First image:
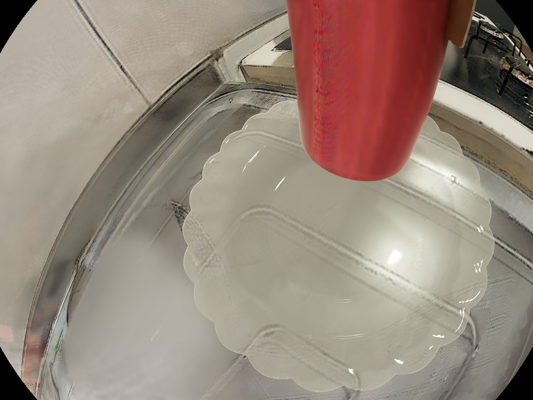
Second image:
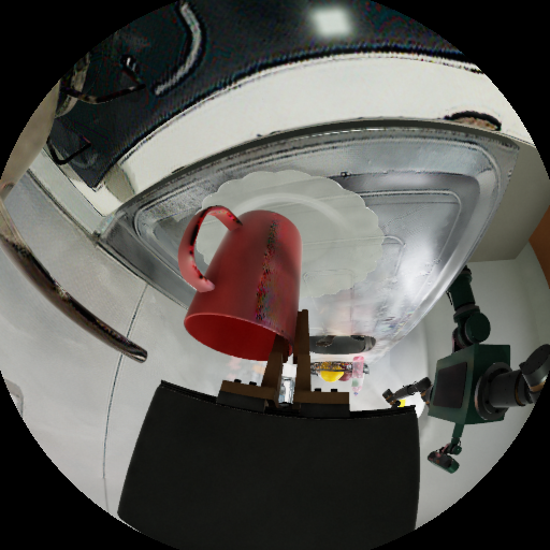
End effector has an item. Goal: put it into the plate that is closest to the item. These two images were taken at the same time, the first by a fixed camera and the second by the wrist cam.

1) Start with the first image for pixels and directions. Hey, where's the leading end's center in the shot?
(355, 140)
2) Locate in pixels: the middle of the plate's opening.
(342, 198)
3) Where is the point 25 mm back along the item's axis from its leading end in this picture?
(360, 108)
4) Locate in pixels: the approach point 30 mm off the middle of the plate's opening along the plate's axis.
(344, 169)
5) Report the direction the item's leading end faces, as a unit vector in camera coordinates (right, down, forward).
[0.15, 0.58, 0.80]
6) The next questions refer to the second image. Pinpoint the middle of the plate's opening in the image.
(285, 257)
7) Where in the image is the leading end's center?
(264, 240)
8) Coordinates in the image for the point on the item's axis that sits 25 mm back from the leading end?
(259, 257)
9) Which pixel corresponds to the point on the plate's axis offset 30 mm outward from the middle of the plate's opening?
(283, 279)
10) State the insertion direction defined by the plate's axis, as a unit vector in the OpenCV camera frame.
[0.12, -0.85, 0.51]
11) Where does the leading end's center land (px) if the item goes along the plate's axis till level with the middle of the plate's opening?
(265, 234)
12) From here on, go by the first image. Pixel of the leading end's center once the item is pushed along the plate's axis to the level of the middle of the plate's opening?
(354, 147)
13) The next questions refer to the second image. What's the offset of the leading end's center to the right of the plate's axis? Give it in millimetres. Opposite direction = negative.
-24.9
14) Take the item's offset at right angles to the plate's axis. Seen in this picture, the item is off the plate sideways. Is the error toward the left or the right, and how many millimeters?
Toward the left, 24.9 mm
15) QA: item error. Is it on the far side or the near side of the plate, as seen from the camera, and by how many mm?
Near side, 32.4 mm
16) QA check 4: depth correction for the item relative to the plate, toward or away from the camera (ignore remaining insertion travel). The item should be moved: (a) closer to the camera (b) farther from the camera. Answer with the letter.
b
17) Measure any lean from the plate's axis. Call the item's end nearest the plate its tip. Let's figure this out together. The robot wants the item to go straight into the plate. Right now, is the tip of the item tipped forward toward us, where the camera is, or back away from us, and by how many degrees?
Back away from us, 10 degrees.
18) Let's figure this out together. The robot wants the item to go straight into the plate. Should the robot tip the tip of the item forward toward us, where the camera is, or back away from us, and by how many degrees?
Forward toward us, 10 degrees.
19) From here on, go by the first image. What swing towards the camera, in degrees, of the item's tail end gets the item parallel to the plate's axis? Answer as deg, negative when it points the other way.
9
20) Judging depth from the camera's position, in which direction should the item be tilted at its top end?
Toward the camera's position
